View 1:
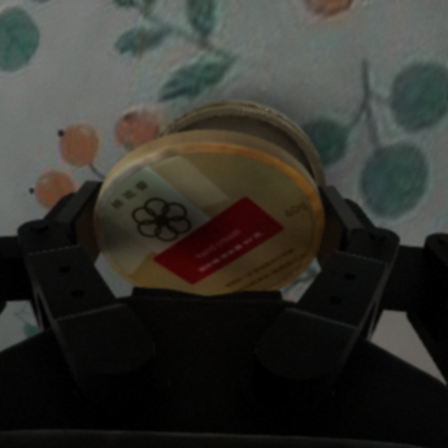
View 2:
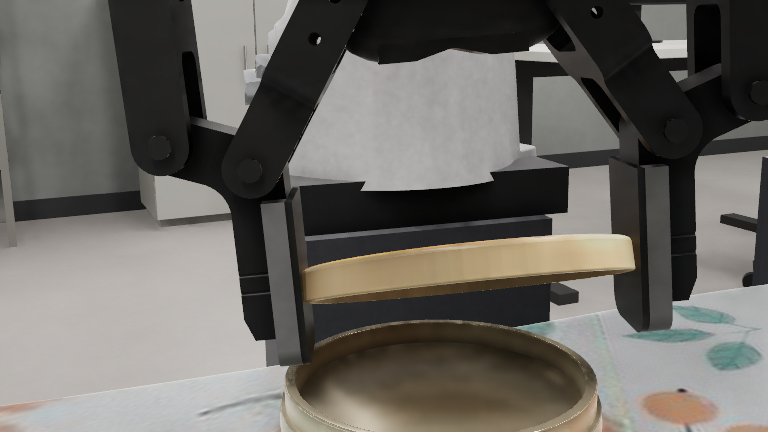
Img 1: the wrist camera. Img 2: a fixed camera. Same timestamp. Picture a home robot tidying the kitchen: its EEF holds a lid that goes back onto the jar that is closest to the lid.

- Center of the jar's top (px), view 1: [230, 203]
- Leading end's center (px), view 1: [209, 225]
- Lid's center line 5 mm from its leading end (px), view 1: [208, 236]
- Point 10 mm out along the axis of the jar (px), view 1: [229, 213]
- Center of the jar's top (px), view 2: [439, 370]
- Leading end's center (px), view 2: [466, 287]
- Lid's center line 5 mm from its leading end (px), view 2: [464, 266]
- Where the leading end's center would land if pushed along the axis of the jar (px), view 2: [466, 369]
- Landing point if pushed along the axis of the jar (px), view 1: [213, 204]
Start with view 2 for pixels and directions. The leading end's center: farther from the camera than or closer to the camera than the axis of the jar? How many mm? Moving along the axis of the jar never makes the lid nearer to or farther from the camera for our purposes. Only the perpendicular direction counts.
1.3 mm farther
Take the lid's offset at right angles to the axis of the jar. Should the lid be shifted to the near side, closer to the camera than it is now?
Yes
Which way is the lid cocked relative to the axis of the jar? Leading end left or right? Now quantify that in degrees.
6° right
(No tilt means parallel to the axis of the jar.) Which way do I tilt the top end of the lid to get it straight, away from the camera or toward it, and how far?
Toward the camera, 19 degrees
